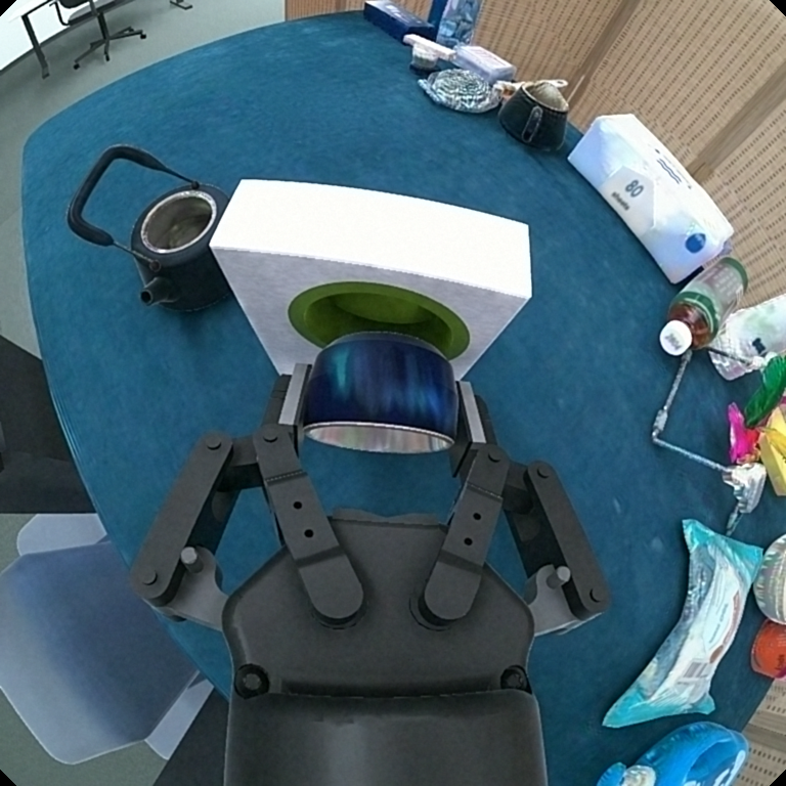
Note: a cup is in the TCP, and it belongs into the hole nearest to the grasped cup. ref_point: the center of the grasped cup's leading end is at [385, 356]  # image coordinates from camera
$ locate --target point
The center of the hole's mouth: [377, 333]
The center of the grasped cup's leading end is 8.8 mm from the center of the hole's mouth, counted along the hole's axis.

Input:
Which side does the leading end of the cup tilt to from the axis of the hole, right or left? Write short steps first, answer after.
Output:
Leading end at [385, 356]
30 mm back along its center line: [379, 424]
If it were straight, that would be at [374, 424]
The difference has a component of 5.0 px right
At about 2.47 px/mm, that's 5.0 / 2.47 = 2.0 mm
Its tail end leans asin(2.0 / 30) = 4° that way, so its leading end points left
So: Left
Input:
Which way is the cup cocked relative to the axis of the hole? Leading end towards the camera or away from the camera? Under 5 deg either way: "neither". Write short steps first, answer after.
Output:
If it were straight, the cup would be seen about 68° from end-on
It's seen about 68° from end-on
Its tail end leans 68 - 68 = 0°
So: neither
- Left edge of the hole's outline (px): [304, 321]
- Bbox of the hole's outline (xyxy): [303, 292, 453, 362]
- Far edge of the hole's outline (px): [373, 359]
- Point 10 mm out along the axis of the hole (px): [373, 354]
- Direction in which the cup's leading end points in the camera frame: [0.08, -0.95, 0.29]
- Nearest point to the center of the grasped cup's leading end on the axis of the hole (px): [374, 351]
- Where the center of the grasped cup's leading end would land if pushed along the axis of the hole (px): [388, 337]
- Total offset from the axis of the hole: 5.9 mm
